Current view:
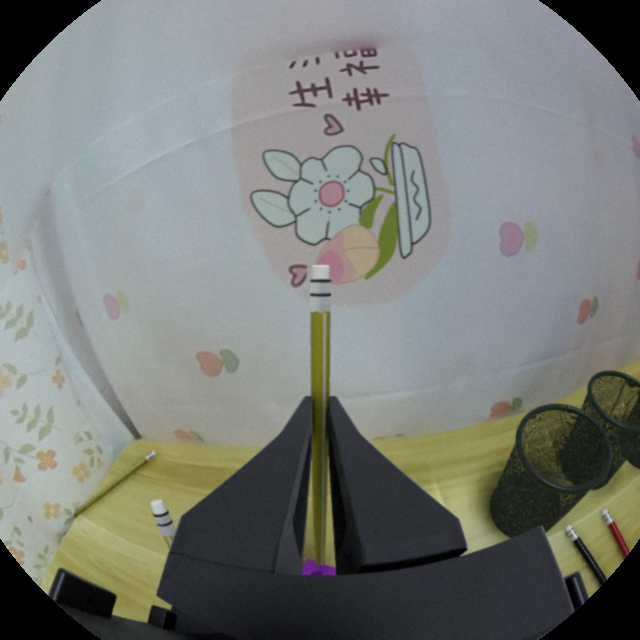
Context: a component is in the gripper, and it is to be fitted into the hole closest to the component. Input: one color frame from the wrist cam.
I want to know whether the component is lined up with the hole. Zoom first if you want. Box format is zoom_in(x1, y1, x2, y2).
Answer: zoom_in(270, 500, 370, 600)
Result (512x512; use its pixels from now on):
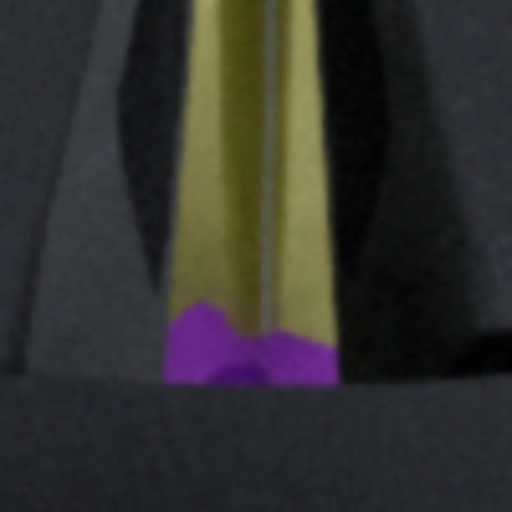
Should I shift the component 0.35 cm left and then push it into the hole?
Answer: Not yet. Swing the component's back end 4° left and 16° to the far side, pivoting on its leading end. Then make that move, and slide it straight in.
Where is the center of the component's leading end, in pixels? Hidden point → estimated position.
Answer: (254, 316)
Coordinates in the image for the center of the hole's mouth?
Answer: (239, 382)
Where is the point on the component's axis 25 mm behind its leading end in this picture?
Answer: (254, 224)
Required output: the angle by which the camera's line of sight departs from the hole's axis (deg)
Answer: 43
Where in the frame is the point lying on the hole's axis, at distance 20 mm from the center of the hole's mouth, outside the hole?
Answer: (221, 290)
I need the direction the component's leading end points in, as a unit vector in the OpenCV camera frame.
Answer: [0.00, 0.99, 0.15]
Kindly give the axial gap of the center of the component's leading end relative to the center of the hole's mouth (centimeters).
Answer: 1.39
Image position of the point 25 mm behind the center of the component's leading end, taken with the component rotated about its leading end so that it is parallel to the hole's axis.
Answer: (232, 187)
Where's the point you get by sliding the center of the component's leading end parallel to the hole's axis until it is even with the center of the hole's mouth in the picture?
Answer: (265, 378)
